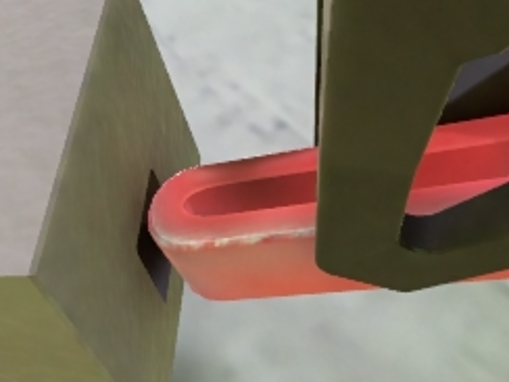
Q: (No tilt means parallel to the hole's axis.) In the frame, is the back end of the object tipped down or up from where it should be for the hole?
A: up

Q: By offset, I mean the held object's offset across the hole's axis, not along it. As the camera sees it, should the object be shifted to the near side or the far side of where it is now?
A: the far side

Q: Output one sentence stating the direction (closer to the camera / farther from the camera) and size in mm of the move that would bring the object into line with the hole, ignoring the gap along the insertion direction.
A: Move it 4.3 mm farther from the camera.

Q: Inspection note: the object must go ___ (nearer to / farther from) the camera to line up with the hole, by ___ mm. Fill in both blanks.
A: Farther from, 4.3 mm

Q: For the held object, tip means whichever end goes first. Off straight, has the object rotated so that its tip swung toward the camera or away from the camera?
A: Away from the camera
